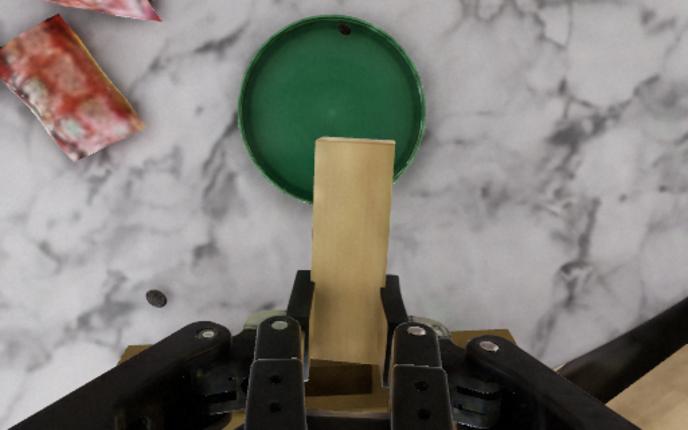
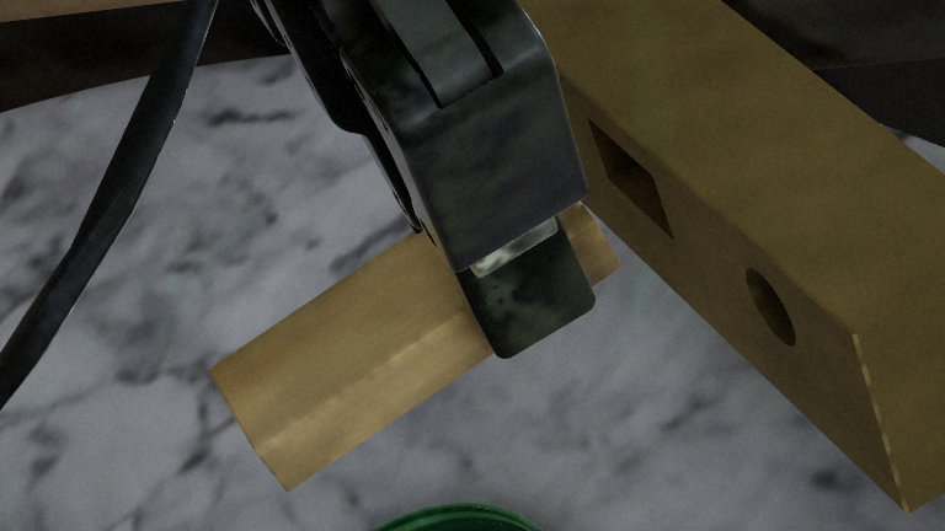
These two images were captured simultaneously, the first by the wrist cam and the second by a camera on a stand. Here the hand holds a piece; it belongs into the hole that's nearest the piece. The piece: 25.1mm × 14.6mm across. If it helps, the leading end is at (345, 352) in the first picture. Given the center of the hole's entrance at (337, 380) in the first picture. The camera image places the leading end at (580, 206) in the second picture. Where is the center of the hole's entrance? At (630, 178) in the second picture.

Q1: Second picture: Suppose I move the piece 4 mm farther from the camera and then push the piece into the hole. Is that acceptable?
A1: No. That move goes the wrong way. Tilt the piece's back end 4 degrees up in the image and 9 degrees closer to the camera, pivoting on its leading end. Twist it 8 degrees counterclockwise, as seen from its back end. Move the piece 4 mm closer to the camera. Then slide it straight in.
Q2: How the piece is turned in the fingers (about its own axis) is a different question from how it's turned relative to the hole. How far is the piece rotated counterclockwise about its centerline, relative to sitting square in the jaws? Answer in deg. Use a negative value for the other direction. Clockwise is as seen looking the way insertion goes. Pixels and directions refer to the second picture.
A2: -6
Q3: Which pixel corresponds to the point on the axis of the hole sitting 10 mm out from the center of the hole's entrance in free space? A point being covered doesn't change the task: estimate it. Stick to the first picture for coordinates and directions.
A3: (336, 357)
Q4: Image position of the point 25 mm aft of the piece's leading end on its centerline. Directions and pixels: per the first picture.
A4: (349, 286)
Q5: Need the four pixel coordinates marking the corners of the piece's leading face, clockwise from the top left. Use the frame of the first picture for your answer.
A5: (314, 340), (381, 346), (379, 365), (307, 359)
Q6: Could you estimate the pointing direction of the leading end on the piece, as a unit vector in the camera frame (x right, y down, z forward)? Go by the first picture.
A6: [-0.05, 0.97, 0.22]
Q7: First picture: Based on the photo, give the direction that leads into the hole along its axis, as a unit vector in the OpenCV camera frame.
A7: [0.03, 0.93, 0.38]
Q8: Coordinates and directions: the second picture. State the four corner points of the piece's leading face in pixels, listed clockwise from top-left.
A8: (537, 145), (595, 220), (623, 267), (565, 191)
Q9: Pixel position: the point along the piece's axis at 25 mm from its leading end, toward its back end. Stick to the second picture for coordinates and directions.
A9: (470, 280)
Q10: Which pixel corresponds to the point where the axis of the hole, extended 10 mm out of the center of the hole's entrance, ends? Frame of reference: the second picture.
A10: (585, 203)
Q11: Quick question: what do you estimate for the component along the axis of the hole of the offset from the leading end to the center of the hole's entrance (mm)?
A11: 10
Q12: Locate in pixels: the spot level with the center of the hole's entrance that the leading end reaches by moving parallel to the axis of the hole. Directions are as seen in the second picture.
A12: (625, 180)
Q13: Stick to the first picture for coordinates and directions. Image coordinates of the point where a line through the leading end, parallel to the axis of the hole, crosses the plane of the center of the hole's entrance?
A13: (346, 375)
